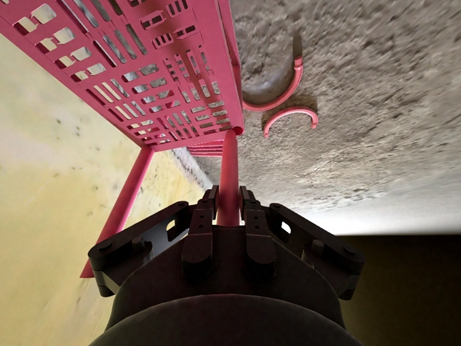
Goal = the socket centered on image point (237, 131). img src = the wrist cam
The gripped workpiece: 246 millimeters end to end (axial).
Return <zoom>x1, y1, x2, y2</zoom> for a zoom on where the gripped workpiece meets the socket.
<zoom>190, 80, 290, 180</zoom>
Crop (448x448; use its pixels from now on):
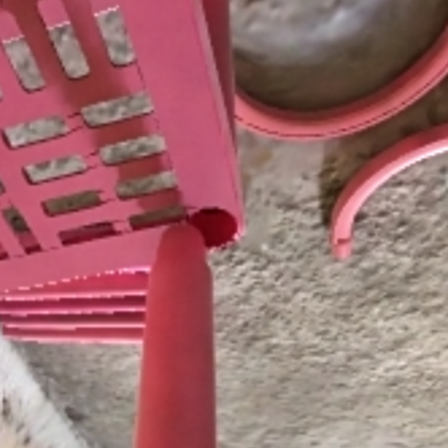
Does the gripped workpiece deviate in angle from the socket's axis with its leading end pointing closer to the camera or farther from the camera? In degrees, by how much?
9 degrees farther
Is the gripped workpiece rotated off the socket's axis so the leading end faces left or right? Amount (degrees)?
0 degrees
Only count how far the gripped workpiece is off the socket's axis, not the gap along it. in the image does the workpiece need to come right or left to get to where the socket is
right
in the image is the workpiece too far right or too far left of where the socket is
too far left
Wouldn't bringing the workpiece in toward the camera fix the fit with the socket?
Yes
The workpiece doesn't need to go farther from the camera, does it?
No, it doesn't.
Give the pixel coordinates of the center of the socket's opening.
(211, 228)
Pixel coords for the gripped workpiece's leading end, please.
(181, 242)
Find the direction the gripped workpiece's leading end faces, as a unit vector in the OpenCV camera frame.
[0.02, -0.76, 0.65]
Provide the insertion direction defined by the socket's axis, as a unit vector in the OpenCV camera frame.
[0.02, -0.85, 0.53]
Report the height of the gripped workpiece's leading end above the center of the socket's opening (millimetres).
5.0
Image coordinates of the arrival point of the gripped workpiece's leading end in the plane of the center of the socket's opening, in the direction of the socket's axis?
(181, 234)
